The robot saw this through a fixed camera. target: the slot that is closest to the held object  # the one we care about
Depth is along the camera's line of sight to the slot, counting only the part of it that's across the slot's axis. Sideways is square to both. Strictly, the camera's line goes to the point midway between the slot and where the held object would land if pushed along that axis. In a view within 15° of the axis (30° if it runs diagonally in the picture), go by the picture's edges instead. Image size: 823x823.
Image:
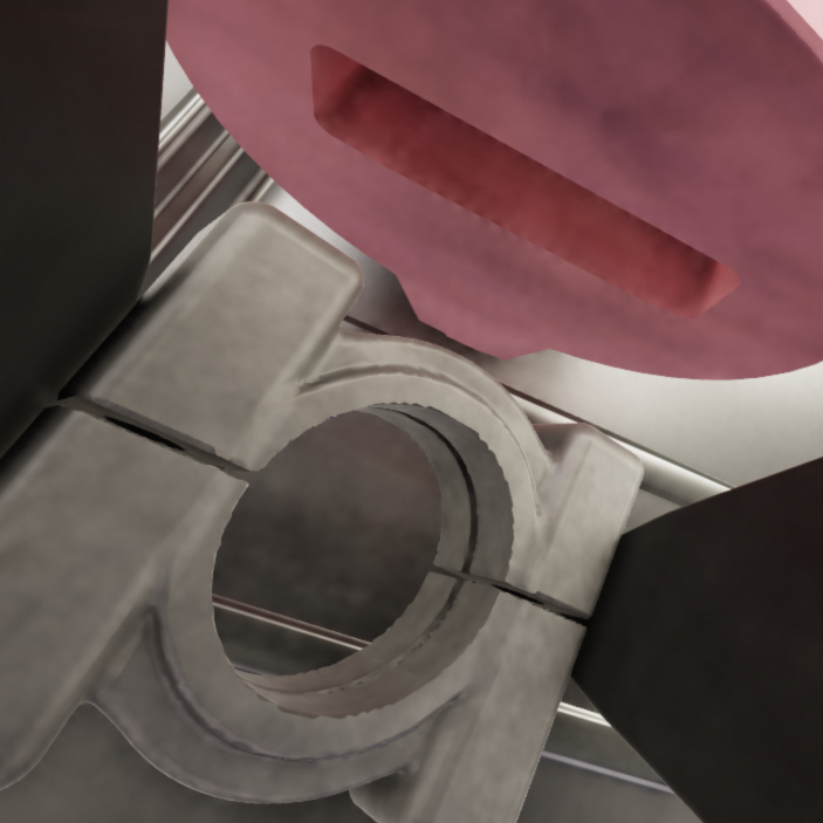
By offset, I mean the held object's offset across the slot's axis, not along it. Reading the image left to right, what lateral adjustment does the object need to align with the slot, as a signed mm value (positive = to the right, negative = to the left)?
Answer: -1.1 mm
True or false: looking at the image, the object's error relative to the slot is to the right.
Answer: True
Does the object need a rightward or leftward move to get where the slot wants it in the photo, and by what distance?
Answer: Leftward, 1.1 mm
